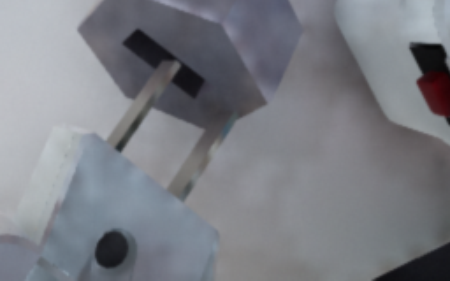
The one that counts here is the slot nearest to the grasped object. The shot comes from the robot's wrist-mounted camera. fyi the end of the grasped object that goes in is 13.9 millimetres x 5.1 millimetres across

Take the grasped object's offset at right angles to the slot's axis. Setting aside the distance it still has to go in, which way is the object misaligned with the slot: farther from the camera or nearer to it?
Nearer
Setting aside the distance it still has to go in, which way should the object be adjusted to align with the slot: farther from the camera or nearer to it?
Farther
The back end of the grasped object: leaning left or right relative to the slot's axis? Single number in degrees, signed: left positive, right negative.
5
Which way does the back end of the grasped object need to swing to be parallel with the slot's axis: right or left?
Right
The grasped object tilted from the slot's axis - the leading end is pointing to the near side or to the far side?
Near side
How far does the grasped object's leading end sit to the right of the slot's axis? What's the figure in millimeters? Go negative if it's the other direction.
6.3
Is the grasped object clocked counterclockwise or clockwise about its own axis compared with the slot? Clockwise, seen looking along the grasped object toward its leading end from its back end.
Clockwise
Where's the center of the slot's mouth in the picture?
(167, 65)
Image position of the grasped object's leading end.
(200, 87)
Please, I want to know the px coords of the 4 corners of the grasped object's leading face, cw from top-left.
(161, 59), (176, 59), (240, 115), (224, 113)
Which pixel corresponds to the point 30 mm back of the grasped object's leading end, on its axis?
(86, 256)
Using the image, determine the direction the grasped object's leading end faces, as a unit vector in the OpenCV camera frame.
[0.57, -0.76, 0.30]
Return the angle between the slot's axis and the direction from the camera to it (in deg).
58°
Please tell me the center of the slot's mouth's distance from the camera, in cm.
11.1 cm
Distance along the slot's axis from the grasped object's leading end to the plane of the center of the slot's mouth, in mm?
1.5 mm
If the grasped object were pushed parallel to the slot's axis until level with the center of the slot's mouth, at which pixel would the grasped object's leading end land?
(204, 80)
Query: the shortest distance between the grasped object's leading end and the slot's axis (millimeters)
6.5 mm
